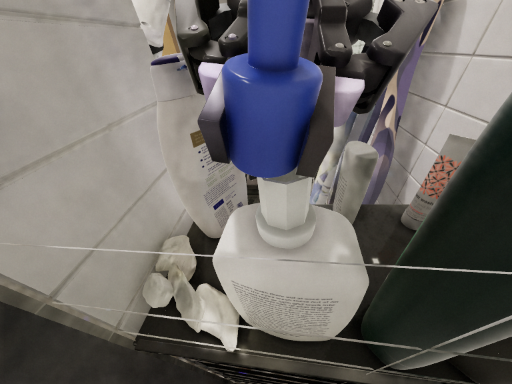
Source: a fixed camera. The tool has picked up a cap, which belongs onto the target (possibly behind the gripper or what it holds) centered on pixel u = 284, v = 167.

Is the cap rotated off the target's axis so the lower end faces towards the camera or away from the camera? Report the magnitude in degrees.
away, 11 degrees
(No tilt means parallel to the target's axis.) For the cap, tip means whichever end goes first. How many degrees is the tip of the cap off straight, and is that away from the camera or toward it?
11°, away from the camera
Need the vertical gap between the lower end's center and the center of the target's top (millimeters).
7.2 mm
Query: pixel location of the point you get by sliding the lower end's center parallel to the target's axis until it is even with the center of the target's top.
(266, 166)
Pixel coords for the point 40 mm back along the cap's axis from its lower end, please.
(276, 22)
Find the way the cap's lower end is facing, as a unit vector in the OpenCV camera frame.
[-0.03, 0.63, 0.78]
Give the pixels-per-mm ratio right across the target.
2.3
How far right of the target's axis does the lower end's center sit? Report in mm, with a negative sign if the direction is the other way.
-8.0
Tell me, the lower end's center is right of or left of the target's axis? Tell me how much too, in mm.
left, 8.0 mm
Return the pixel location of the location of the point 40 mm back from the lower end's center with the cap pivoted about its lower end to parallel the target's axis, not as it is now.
(253, 22)
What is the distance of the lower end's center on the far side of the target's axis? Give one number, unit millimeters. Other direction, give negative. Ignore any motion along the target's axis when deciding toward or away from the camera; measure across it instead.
1.2
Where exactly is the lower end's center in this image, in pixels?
(265, 152)
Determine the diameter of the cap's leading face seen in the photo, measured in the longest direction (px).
71 px
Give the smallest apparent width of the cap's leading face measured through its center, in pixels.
46 px
